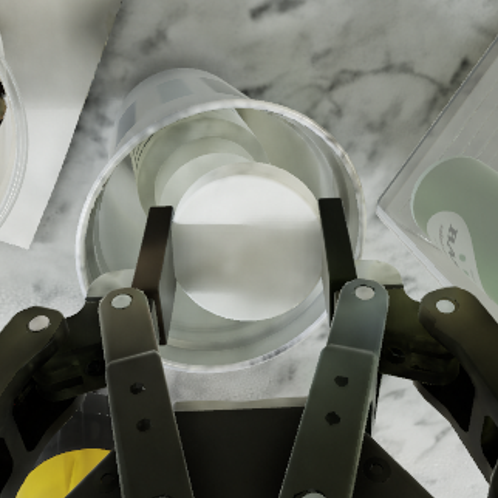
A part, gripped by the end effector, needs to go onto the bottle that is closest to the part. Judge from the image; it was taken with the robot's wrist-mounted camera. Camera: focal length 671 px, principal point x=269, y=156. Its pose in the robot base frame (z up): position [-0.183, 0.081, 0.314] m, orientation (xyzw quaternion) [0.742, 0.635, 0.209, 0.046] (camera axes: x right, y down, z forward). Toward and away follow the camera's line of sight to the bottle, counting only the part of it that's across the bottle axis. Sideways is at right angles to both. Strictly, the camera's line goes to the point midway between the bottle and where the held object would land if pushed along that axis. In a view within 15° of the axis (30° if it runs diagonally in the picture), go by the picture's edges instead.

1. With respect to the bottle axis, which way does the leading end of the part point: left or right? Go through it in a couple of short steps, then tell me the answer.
Leading end at x=248, y=233
10 mm back along its center line: x=247, y=247
If it were straight, that would be at x=256, y=248
The difference has a component of 7.4 px left
At about 3.4 px/mm, that's 7.4 / 3.4 = 2.2 mm
Its rear end leans asin(2.2 / 10) = 13° that way, so its leading end points right
Answer: right

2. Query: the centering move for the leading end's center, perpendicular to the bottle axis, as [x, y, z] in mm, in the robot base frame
[4.7, -4.5, 0.0]

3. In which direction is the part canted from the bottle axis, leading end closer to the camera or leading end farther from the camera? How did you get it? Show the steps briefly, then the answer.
Leading end at x=248, y=233
10 mm back along its center line: x=247, y=247
If it were straight, that would be at x=256, y=248
The difference has a component of 4.4 px closer to the camera
At about 2.94 px/mm, that's 4.4 / 2.94 = 1.5 mm
Its rear end leans asin(1.5 / 10) = 9° that way, so its leading end points farther from the camera
Answer: farther

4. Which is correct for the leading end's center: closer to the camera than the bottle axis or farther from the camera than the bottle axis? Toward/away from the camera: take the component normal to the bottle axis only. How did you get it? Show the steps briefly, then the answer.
Leading end at x=248, y=233, bottle at x=217, y=206
Gap along the axis ≈ 33.5 mm
Pushed straight on, it lands at x=227, y=192
Its miss has a component of 8.4 px closer to the camera
Scale that way ≈ 2.54 px/mm
Offset = 8.4 / 2.54 = 3.3 mm
Answer: closer

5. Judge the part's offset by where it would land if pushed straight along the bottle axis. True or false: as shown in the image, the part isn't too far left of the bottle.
True

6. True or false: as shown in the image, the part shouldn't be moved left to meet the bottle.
False

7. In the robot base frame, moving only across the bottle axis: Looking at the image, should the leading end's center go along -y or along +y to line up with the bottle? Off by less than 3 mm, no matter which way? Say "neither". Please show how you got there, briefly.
Move right ≈ -5.6 mm, along [-0.27, 0.96, 0.00]
Move farther from the camera ≈ 3.3 mm, along [0.96, 0.27, 0.00]
y: -5.6 × 0.96 + 3.3 × 0.27 = -4.5 mm
Answer: -y

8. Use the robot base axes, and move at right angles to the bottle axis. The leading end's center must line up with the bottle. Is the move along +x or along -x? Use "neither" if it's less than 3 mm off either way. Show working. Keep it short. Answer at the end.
Move right ≈ -5.6 mm, along [-0.27, 0.96, 0.00]
Move farther from the camera ≈ 3.3 mm, along [0.96, 0.27, 0.00]
x: -5.6 × -0.27 + 3.3 × 0.96 = 4.7 mm
Answer: +x

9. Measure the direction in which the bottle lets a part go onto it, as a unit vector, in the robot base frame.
[0.00, 0.00, -1.00]

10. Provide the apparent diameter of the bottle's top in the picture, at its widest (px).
115

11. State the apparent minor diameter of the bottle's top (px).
102

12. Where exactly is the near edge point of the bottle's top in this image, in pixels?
x=193, y=158

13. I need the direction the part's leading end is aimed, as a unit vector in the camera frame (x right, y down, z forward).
[0.01, -0.29, 0.96]

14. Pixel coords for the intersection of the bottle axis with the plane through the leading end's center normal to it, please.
x=236, y=250

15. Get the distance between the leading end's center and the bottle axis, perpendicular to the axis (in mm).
6.5
